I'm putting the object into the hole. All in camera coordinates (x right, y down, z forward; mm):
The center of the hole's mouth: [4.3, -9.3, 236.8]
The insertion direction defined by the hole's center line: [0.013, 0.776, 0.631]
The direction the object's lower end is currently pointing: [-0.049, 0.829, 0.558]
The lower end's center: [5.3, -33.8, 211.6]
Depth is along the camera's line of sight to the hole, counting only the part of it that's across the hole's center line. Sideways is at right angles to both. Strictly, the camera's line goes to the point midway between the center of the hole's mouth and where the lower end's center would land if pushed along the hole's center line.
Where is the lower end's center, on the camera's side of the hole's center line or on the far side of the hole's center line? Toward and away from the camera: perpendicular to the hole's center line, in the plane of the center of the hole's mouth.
Camera's side
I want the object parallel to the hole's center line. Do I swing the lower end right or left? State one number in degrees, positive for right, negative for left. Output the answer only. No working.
3
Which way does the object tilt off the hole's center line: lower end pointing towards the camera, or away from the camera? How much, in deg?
Towards, 5°
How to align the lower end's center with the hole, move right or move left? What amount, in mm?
Left, 1.5 mm
